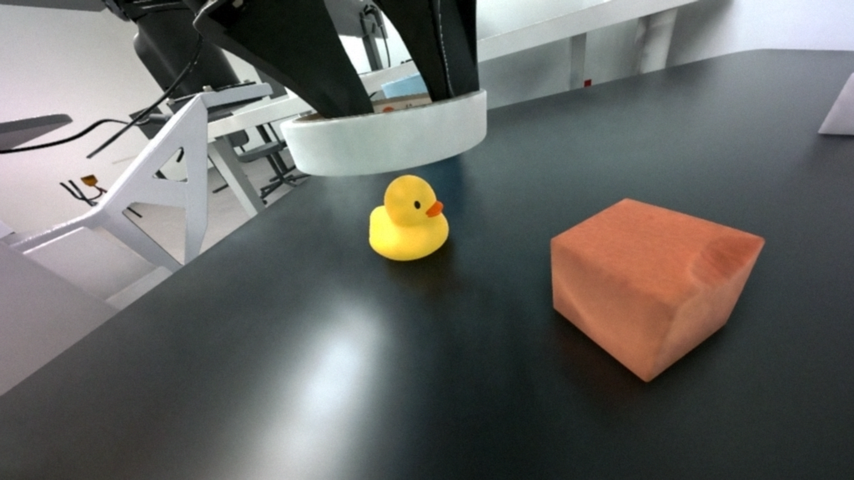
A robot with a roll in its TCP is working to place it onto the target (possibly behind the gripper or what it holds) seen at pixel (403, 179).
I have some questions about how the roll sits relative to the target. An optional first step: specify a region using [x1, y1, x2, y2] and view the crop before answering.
[210, 0, 490, 280]
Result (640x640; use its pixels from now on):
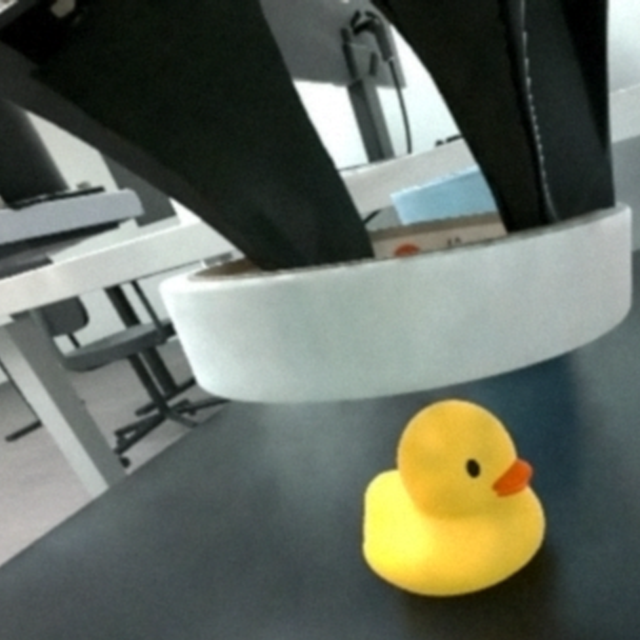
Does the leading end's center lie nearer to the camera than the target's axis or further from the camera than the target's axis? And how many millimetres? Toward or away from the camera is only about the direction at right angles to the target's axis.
0.4 mm further
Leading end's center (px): (417, 331)
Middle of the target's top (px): (440, 409)
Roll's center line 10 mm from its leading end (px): (407, 281)
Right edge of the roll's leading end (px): (619, 294)
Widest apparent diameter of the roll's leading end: 437 px
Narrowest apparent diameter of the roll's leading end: 100 px
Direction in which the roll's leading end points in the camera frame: [0.13, 0.83, 0.54]
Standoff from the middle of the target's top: 17.5 mm
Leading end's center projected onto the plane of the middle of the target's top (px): (442, 408)
